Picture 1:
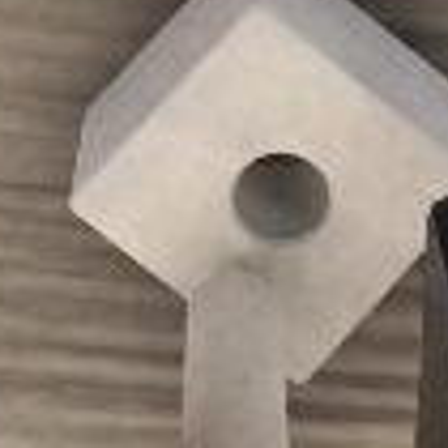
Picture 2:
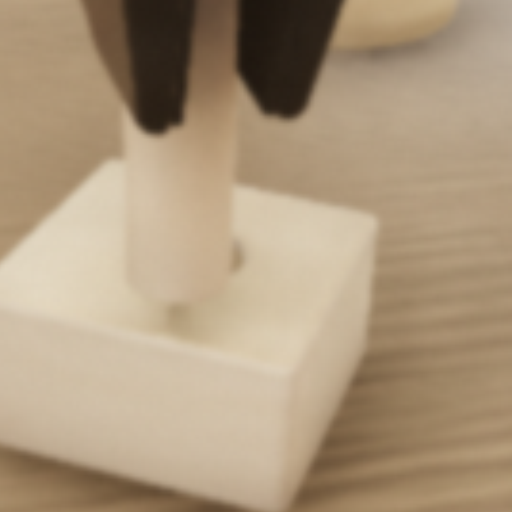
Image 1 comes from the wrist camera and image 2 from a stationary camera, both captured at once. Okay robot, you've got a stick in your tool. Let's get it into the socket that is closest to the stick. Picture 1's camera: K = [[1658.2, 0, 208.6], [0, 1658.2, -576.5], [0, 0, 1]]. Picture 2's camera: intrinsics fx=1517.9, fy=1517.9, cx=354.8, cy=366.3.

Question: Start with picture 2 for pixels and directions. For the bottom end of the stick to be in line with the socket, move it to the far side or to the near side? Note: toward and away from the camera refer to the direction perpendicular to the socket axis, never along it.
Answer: far side
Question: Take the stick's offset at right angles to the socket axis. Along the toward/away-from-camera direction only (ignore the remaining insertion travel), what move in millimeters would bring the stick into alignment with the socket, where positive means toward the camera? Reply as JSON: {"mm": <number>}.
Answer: {"mm": -10}
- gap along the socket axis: 3 mm
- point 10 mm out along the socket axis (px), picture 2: [195, 154]
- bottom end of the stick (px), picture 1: [234, 311]
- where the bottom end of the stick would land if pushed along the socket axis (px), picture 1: [234, 289]
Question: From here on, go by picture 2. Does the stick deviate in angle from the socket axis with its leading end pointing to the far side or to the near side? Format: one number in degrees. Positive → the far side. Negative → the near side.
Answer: -3
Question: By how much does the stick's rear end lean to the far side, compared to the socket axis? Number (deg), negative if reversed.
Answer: 3
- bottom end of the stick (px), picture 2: [177, 279]
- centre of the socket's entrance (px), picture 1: [281, 201]
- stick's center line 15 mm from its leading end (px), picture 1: [235, 420]
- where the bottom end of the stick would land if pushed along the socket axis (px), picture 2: [177, 311]
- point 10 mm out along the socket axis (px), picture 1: [283, 268]
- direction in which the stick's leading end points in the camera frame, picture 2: [-0.08, 0.84, 0.53]
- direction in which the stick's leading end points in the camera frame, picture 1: [0.01, -0.10, 0.99]
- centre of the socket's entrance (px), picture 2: [193, 250]
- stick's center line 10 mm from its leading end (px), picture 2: [179, 174]
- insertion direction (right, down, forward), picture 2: [-0.08, 0.82, 0.57]
